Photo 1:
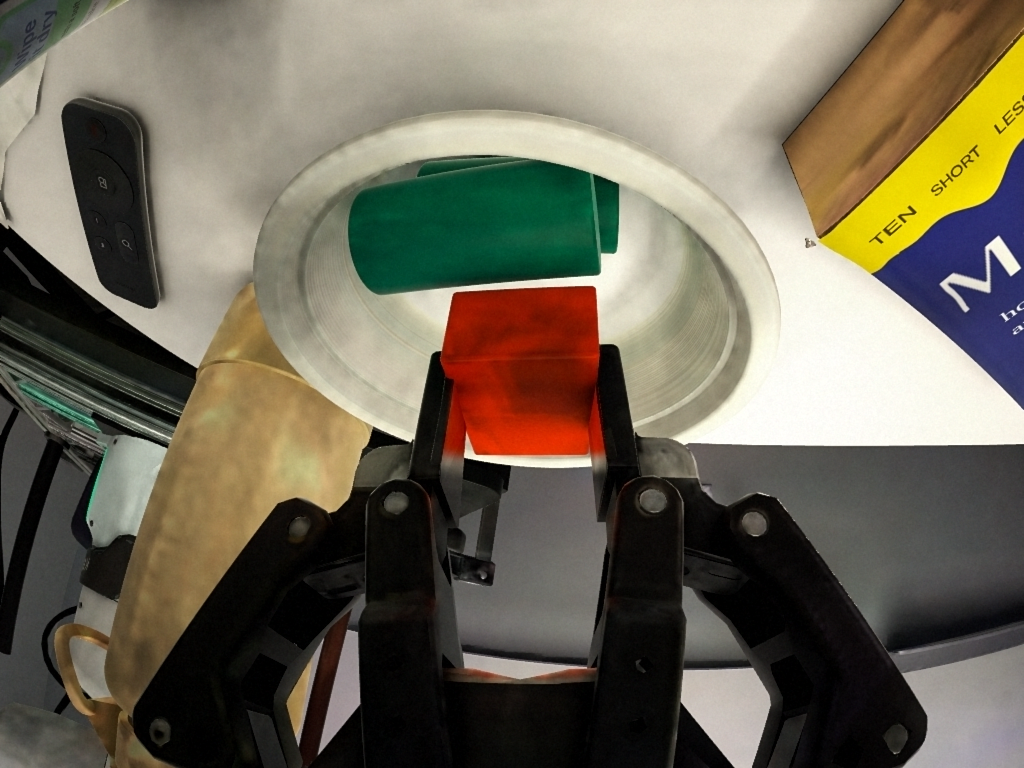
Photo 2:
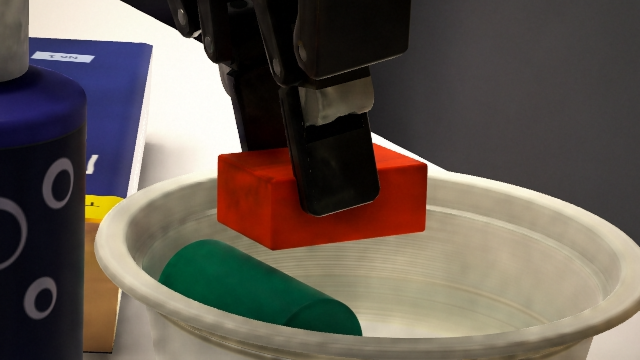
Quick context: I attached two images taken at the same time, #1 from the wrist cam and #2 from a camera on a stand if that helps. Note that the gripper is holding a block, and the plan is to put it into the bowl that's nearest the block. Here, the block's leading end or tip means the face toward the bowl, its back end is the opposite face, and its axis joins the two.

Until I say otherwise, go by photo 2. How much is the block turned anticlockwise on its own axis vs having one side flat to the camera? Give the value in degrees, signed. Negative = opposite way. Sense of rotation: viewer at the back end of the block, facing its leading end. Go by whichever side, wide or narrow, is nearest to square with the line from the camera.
28
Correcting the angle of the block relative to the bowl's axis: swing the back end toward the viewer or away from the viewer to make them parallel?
toward
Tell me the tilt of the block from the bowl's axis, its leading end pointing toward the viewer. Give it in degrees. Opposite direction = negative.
3
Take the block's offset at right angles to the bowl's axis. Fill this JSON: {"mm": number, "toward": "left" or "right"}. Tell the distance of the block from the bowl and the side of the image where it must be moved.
{"mm": 15.2, "toward": "right"}
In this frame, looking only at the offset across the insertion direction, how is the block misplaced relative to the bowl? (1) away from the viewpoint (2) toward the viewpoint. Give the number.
1
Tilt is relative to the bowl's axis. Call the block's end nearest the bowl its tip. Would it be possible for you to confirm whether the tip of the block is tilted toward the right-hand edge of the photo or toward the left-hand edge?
It is tilted toward the right-hand edge.
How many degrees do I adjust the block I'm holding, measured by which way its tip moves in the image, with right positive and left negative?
-2°
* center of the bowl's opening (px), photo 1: (505, 364)
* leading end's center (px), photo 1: (529, 349)
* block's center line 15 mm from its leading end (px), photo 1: (526, 398)
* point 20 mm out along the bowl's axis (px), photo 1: (495, 425)
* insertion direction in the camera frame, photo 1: [0.13, -0.84, 0.52]
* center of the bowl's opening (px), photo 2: (373, 243)
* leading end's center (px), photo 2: (320, 227)
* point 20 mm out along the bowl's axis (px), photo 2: (378, 175)
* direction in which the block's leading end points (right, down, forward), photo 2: [-0.02, 0.97, 0.25]
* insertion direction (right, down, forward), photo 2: [-0.05, 0.95, 0.30]
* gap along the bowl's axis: 3.4 mm
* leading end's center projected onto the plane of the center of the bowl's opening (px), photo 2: (319, 238)
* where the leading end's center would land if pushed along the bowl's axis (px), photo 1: (530, 339)
